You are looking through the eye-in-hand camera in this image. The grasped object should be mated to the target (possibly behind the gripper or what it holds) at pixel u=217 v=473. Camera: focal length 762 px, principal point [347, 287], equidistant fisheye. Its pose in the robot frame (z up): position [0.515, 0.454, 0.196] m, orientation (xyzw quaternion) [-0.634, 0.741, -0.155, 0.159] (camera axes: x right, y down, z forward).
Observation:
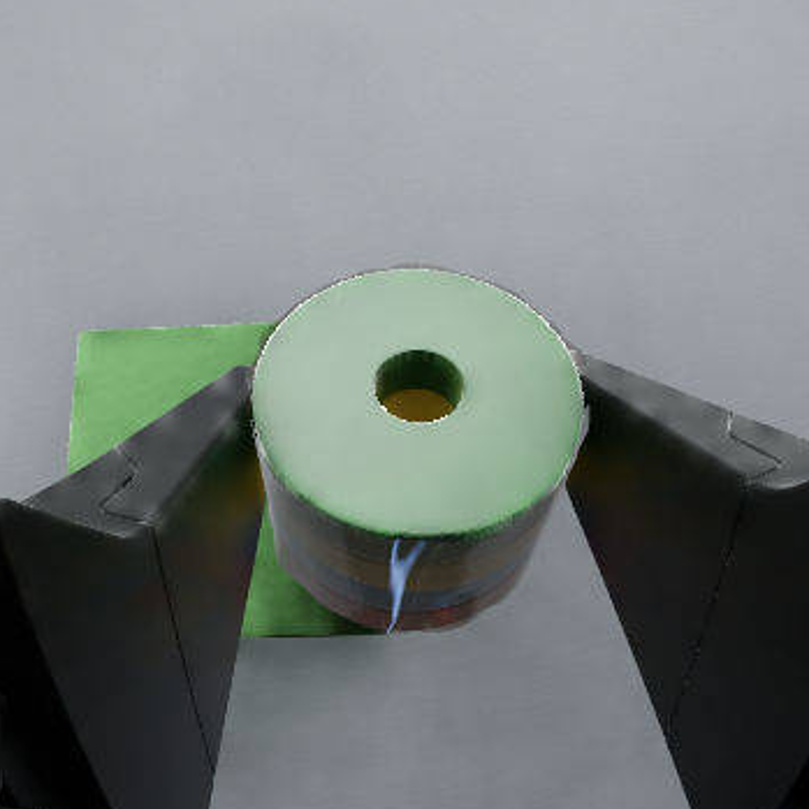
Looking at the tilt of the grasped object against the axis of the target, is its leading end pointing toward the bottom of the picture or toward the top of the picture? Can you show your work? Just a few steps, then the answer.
Leading end at [405, 506]
30 mm back along its center line: [416, 396]
If it were straight, that would be at [414, 467]
The difference has a component of 73.8 px toward the top of the picture
At about 7.66 px/mm, that's 73.8 / 7.66 = 9.6 mm
Its upper end leans asin(9.6 / 30) = 19° that way, so its leading end points toward the bottom of the picture
=> Down
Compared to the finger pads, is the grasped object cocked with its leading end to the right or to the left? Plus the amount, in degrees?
0°
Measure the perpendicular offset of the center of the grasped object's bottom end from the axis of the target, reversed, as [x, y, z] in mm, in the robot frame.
[13.1, 32.2, 0.0]
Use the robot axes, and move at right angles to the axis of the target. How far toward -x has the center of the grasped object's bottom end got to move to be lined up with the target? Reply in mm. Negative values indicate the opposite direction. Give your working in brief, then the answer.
Move to the right ≈ -33.7 mm, along [-0.15, -0.99, 0.00]
Move toward the bottom of the picture ≈ -8.3 mm, along [-0.99, 0.15, 0.00]
x: -33.7 × -0.15 + -8.3 × -0.99 = 13.3 mm
=> -13.3
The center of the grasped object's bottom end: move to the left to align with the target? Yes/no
Yes
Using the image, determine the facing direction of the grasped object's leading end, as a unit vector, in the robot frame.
[-0.31, 0.07, -0.95]
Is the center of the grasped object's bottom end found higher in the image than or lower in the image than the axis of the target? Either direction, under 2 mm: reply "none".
Lower
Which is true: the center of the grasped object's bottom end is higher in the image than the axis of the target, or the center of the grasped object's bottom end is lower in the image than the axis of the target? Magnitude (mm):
Lower, 8.3 mm
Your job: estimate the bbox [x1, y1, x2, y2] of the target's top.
[58, 313, 397, 632]
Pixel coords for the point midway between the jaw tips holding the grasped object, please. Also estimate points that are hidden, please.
[393, 394]
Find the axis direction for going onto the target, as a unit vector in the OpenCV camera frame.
[0.04, 0.43, 0.90]
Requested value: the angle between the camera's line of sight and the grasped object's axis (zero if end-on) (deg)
28°
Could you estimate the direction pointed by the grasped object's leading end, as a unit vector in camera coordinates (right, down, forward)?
[0.02, 0.70, 0.72]
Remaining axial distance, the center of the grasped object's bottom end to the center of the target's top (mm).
13.9 mm
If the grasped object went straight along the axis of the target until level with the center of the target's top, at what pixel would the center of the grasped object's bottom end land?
[403, 518]
